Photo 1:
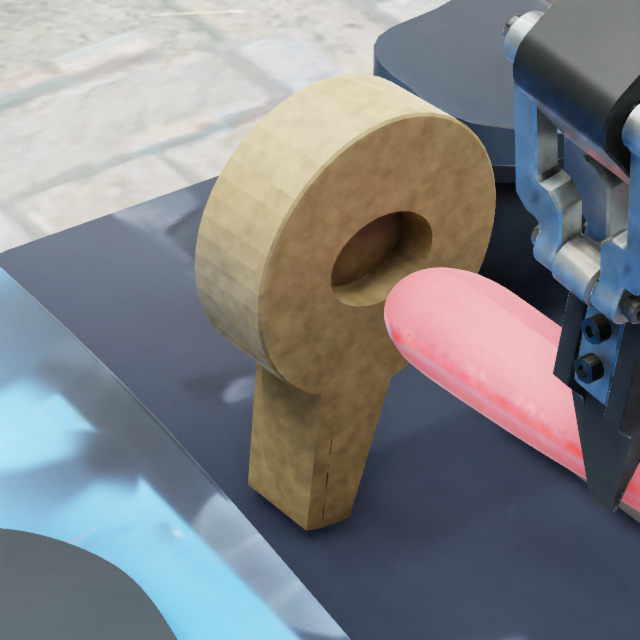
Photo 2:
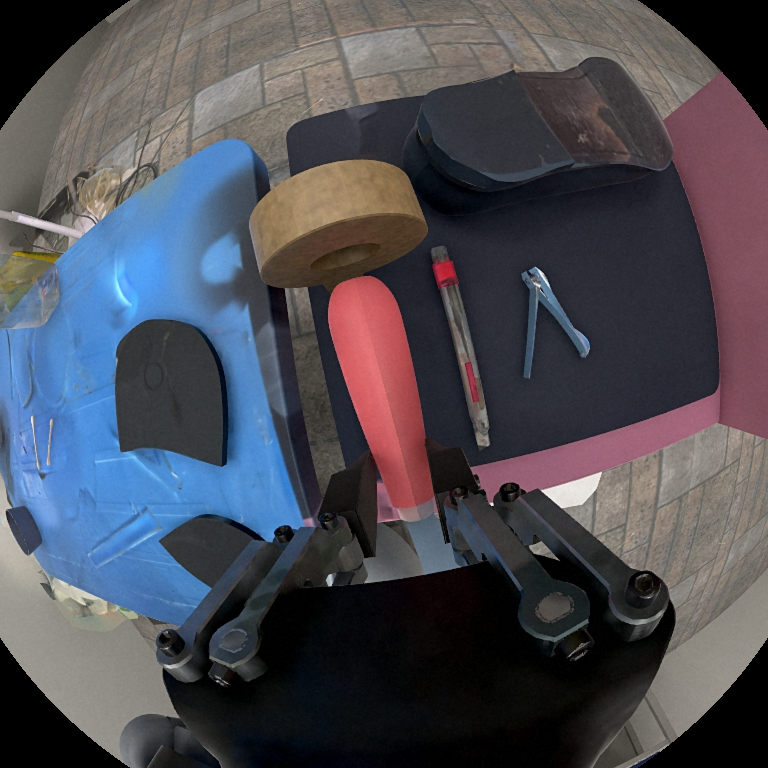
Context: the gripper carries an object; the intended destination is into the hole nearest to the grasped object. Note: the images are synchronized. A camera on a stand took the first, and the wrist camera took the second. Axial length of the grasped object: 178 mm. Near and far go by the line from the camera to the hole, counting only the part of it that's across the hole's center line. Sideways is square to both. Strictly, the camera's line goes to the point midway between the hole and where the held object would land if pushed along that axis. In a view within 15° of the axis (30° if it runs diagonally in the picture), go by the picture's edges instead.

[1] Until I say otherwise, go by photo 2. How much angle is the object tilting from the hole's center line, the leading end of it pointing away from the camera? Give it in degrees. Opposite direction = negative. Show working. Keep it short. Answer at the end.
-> If it were straight, the object would be seen about 76° from end-on
It's seen about 74° from end-on
Its tail end leans 76 - 74 = 2° nearer to the camera, so its leading end points further from the camera
=> 2
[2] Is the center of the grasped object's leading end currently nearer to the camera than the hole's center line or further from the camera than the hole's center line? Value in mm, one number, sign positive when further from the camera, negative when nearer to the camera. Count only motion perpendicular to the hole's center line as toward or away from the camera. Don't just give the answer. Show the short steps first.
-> Photo 2: leading end at (353, 281), hole at (345, 256)
Photo 1: leading end at (411, 295), hole at (382, 259)
Let g be the gap along the axis, d the offset away from photo 2's camera, and s the offset to the right in photo 2
s ≈ 0.3 mm
In photo 2 it looks 11.4 mm out along the axis: 0.95 g + 0.32 d = 11.4
In photo 1 it looks 3.4 mm across the axis (down is positive): 0.77 d - 0.64 s = 3.4
Solving: g = 10.4 mm, d = 4.7 mm
=> 4.7
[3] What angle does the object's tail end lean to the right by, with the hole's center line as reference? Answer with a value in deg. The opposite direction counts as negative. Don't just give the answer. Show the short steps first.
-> Leading end at (353, 281)
50 mm back along its center line: (385, 390)
If it were straight, that would be at (387, 389)
The difference has a component of 1.5 px to the left
At about 2.31 px/mm, that's 1.5 / 2.31 = 0.6 mm
Its tail end leans asin(0.6 / 50) = 1° that way, so its leading end points to the right
=> -1
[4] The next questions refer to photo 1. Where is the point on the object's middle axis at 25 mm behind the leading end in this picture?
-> (483, 340)
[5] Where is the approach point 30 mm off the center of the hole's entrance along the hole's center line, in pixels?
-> (468, 315)
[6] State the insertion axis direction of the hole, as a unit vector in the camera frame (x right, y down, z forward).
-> [-0.64, -0.44, 0.63]
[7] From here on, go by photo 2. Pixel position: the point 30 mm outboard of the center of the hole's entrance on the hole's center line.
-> (365, 322)
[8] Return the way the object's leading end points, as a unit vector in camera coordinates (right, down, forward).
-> [-0.28, -0.96, -0.06]
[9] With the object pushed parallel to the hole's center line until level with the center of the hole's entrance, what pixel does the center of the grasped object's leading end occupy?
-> (347, 259)
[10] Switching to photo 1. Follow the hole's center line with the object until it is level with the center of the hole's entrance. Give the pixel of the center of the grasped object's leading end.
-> (381, 275)
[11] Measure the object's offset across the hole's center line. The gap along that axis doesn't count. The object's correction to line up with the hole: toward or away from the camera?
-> Toward
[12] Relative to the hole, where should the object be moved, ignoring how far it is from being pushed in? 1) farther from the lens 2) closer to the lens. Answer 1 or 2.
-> 2
